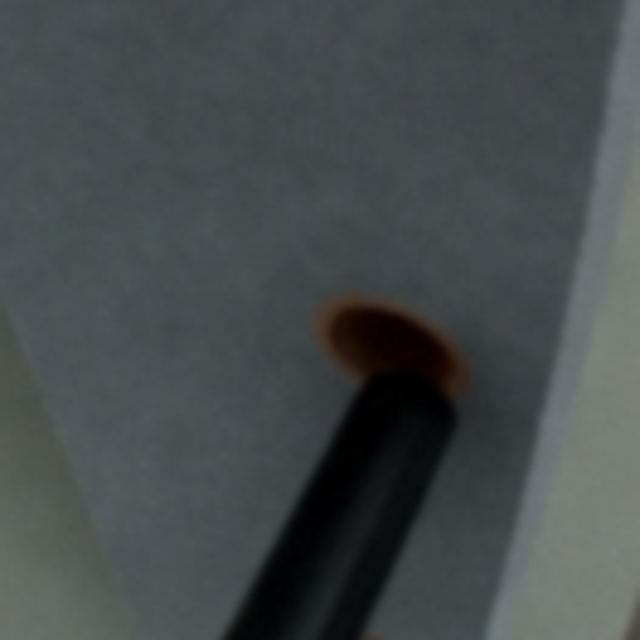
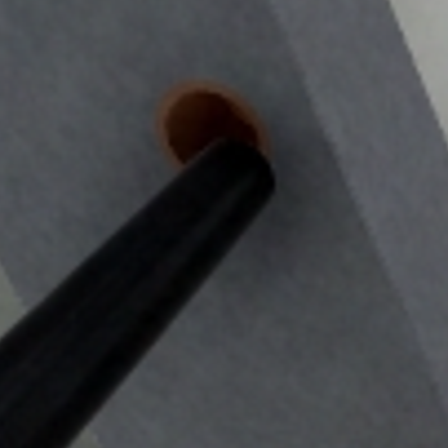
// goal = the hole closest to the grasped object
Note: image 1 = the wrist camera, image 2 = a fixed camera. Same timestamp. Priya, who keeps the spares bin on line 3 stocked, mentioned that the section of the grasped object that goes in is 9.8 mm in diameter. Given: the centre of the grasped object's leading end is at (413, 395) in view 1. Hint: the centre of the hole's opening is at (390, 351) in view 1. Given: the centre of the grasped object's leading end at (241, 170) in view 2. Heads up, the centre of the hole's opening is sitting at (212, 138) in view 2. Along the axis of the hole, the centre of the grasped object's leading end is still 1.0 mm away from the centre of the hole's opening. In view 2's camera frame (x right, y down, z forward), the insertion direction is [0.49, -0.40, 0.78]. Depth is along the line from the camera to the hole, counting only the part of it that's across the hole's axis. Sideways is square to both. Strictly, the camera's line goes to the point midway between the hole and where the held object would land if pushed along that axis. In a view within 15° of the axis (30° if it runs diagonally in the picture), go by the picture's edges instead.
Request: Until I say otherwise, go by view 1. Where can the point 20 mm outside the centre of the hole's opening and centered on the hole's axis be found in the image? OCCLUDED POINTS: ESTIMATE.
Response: (303, 532)
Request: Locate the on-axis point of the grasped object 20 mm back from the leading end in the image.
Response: (325, 574)
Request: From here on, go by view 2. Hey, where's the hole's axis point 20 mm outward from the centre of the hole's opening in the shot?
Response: (118, 232)
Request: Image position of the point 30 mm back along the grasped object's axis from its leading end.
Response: (95, 327)
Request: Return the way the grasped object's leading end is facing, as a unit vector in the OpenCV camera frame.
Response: [0.49, -0.41, 0.77]
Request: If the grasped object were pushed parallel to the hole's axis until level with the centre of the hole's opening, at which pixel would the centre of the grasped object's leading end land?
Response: (245, 166)
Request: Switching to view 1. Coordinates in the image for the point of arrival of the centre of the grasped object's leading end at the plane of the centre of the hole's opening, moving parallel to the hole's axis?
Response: (417, 387)
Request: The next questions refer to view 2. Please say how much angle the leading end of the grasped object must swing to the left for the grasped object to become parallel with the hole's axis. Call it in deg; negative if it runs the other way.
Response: 0
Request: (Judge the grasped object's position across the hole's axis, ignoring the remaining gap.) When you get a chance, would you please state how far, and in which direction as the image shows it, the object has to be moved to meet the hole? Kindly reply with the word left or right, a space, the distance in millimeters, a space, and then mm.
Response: left 4.8 mm
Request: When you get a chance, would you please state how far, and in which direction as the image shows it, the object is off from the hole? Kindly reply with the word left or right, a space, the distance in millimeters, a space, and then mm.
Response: right 4.8 mm
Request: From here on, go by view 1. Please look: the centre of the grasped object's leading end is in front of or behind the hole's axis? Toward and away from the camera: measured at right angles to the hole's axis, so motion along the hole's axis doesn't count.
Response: Behind
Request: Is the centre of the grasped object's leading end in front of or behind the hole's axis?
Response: Behind
